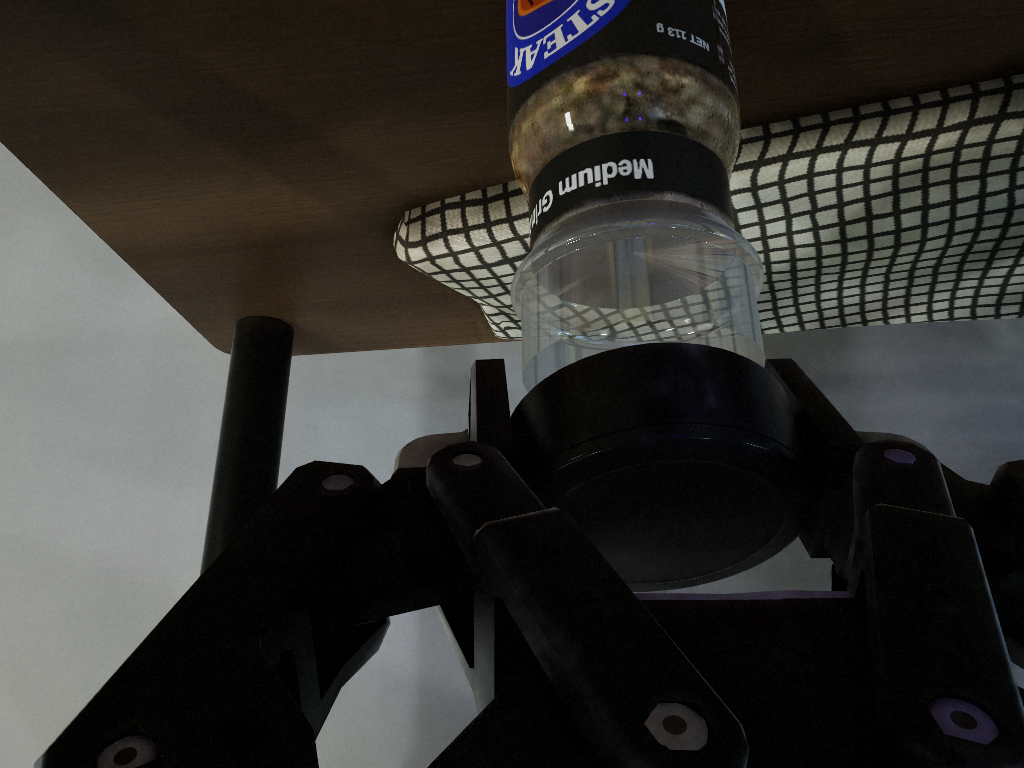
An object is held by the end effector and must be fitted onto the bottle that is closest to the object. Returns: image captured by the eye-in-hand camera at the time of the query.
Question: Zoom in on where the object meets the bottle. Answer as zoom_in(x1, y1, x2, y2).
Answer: zoom_in(370, 50, 930, 610)
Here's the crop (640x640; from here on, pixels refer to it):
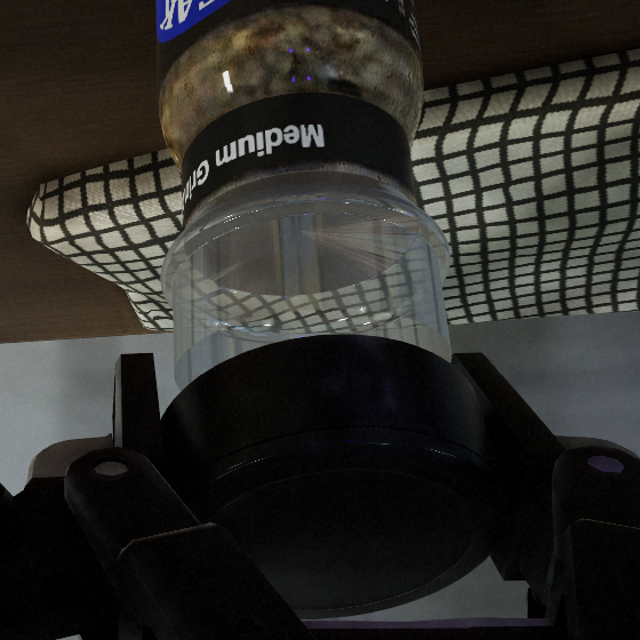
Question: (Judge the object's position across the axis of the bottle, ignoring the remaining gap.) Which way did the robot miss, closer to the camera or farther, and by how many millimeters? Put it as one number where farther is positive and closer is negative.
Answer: -7 mm
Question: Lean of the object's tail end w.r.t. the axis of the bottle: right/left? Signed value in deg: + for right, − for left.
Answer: +4
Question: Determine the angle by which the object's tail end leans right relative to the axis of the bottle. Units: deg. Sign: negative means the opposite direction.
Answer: +4
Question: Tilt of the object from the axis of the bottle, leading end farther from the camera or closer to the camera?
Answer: Farther
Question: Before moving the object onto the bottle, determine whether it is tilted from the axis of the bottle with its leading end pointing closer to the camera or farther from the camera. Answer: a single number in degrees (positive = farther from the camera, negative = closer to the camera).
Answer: +16
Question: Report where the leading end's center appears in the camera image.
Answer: [314, 441]
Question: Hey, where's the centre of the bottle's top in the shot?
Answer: [303, 285]
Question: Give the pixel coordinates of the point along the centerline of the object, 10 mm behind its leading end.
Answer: [323, 493]
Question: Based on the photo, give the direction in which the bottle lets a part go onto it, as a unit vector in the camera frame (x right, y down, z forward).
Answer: [-0.01, -0.92, 0.39]
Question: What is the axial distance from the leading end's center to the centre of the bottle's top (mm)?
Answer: 32
